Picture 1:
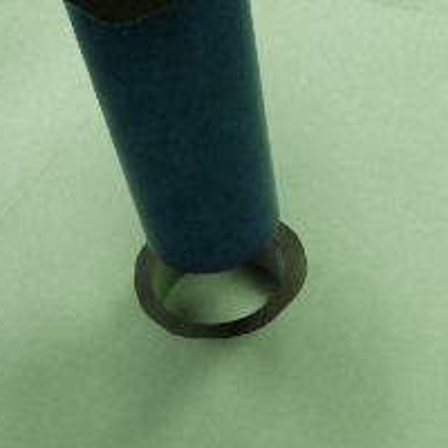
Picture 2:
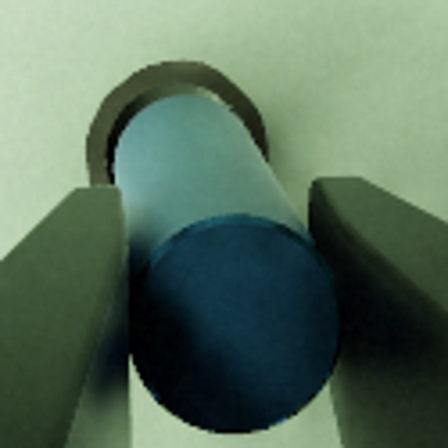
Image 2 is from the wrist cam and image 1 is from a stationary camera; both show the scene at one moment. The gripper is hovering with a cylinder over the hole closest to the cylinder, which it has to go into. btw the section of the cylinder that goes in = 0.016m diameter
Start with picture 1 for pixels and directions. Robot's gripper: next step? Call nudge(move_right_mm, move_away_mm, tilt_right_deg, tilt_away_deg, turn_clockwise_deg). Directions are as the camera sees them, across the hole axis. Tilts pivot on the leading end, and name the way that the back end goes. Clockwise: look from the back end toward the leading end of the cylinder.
nudge(-0.5, 0.4, 2, -1, 0)
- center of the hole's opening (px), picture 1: (217, 268)
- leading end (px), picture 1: (212, 224)
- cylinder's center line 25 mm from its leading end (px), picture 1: (167, 30)
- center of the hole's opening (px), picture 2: (177, 156)
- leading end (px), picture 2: (185, 165)
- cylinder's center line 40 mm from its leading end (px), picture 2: (222, 281)
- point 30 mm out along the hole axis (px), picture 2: (200, 216)
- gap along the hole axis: 8.3 mm
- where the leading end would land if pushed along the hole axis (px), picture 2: (179, 152)
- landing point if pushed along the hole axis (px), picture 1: (221, 270)
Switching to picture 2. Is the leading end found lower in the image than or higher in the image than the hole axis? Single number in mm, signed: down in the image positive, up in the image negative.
-0.5
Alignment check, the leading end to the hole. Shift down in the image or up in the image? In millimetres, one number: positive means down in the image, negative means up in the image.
0.5
